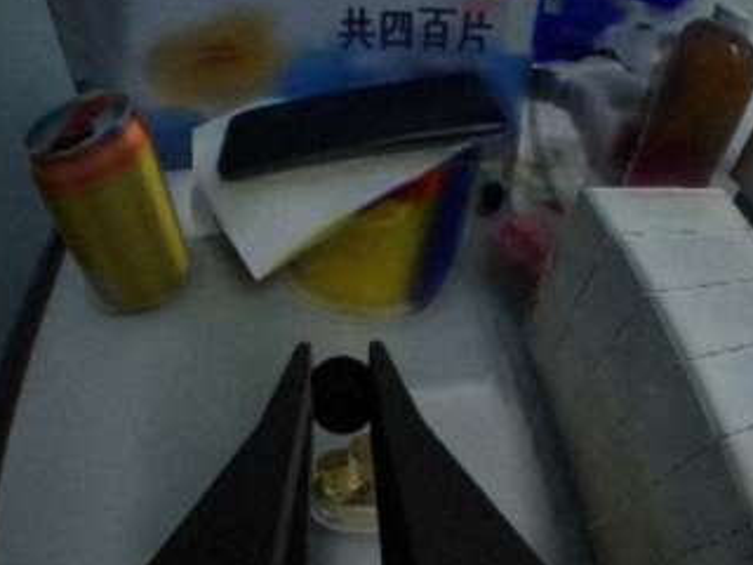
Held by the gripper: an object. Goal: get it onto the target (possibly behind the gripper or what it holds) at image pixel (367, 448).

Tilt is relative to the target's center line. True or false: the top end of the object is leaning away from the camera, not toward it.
True
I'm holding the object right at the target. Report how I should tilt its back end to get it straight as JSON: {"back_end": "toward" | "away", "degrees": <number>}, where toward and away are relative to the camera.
{"back_end": "toward", "degrees": 12}
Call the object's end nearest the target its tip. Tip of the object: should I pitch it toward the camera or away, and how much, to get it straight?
Away, 12°
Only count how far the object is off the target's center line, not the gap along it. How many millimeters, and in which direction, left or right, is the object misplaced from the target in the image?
7 mm, left
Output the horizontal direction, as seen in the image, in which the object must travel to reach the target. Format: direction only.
right
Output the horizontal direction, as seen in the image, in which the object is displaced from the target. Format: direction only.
left
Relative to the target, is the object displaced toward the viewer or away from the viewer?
Toward the viewer
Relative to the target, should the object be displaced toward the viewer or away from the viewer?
Away from the viewer
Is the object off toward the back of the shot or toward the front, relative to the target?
Toward the front
